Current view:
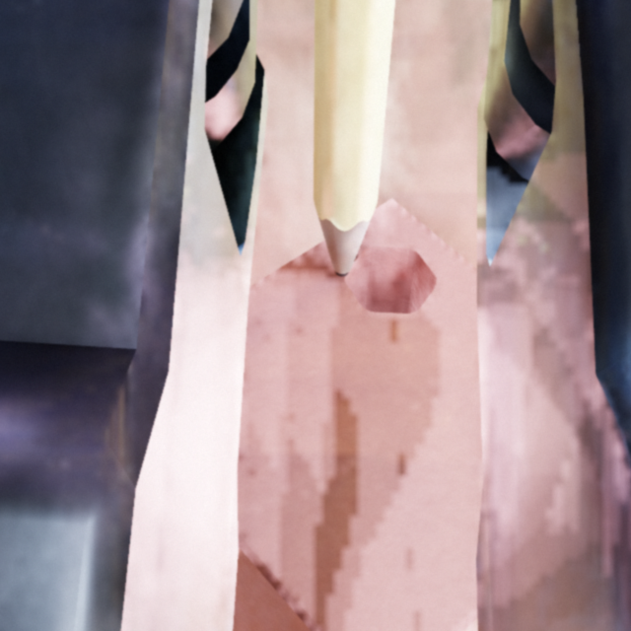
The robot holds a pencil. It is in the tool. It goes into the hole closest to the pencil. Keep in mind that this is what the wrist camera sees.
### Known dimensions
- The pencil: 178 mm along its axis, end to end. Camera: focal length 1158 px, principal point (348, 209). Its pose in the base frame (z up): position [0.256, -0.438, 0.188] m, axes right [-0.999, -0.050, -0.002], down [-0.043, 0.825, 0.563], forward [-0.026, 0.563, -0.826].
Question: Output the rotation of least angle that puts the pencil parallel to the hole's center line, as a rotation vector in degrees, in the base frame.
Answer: [9, 0, -1]
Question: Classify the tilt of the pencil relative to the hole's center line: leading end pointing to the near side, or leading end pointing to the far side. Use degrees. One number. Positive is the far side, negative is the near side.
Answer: 9
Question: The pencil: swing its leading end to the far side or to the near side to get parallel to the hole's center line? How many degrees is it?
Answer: Near side, 9 deg
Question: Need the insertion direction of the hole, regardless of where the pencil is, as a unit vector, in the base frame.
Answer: [0.00, 0.98, -0.22]
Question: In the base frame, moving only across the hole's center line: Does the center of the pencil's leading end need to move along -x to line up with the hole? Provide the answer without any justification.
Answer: Yes
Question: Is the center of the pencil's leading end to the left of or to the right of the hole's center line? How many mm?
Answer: Left, 6.3 mm
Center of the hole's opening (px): (390, 279)
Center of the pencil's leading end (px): (341, 272)
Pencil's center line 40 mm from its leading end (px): (351, 68)
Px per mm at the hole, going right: 7.7
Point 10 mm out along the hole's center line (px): (396, 227)
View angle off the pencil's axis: 31 deg
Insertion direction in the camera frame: [-0.05, 0.68, 0.73]
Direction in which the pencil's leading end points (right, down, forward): [-0.03, 0.56, 0.83]
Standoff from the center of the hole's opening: 1.0 mm
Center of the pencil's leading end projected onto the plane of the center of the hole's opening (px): (341, 277)
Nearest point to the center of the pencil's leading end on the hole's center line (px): (391, 274)
